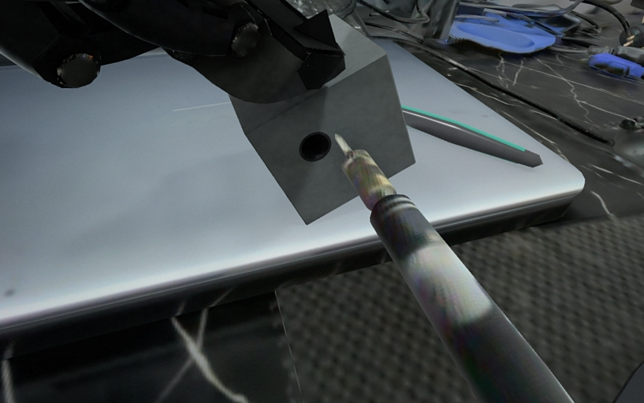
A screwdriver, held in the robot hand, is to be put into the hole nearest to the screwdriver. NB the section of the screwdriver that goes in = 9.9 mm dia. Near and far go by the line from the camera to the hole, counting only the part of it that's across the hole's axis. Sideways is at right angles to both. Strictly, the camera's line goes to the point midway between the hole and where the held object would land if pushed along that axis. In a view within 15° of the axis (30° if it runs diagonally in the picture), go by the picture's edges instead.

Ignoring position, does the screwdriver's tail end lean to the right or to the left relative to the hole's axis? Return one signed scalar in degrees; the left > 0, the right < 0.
1

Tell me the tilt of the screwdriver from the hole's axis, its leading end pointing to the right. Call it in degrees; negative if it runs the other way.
1

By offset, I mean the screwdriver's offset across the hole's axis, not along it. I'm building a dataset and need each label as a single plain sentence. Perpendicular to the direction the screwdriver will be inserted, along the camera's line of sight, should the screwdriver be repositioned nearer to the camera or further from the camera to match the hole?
It should be repositioned further from the camera.

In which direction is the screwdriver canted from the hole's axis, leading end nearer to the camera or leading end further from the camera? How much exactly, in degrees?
1 degree nearer
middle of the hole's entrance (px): (315, 147)
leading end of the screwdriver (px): (335, 133)
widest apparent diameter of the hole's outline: 29 px
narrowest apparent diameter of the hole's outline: 23 px
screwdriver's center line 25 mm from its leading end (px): (363, 173)
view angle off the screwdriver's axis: 38 degrees
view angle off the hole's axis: 37 degrees

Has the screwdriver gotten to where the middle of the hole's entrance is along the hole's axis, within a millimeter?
no
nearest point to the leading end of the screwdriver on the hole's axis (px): (318, 152)
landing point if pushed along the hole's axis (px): (331, 128)
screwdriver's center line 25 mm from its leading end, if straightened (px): (364, 171)
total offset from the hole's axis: 0.93 cm
